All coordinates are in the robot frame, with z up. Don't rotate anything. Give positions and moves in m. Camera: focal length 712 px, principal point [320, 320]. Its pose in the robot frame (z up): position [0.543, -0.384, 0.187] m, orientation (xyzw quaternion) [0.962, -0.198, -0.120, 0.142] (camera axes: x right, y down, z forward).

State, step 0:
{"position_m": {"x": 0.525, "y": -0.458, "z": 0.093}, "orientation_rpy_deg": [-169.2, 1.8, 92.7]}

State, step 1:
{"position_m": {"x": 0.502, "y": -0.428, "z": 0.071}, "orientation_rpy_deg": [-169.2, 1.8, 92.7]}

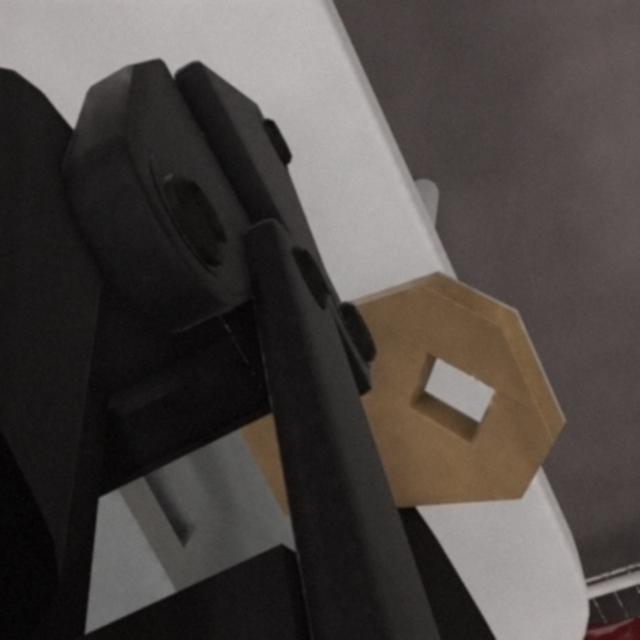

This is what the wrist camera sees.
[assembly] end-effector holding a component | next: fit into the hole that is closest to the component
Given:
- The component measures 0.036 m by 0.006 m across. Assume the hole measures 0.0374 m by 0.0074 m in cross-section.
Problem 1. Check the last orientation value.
[-169.2, 1.8, 92.7]
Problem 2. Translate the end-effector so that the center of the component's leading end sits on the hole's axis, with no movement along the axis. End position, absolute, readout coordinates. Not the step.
{"x": 0.502, "y": -0.425, "z": 0.075}
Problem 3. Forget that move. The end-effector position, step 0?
{"x": 0.525, "y": -0.458, "z": 0.093}
